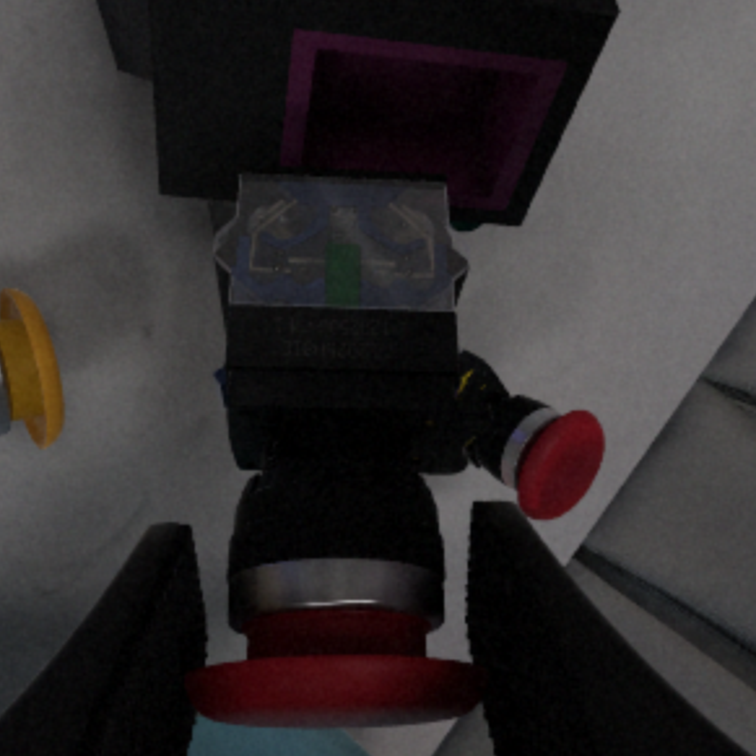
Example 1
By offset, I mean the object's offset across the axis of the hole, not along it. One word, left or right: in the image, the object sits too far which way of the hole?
left
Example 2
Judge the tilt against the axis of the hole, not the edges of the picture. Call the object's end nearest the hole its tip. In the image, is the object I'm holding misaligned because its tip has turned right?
Yes
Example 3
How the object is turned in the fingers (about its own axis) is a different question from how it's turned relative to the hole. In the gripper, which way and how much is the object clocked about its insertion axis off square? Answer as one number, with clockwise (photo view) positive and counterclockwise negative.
6°
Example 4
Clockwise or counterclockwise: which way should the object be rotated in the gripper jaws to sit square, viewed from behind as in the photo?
Counterclockwise
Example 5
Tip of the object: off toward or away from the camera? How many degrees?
Toward, 6°
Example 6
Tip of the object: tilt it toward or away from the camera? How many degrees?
Away, 6°
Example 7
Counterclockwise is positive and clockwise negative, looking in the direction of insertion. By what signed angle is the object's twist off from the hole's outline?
+5°
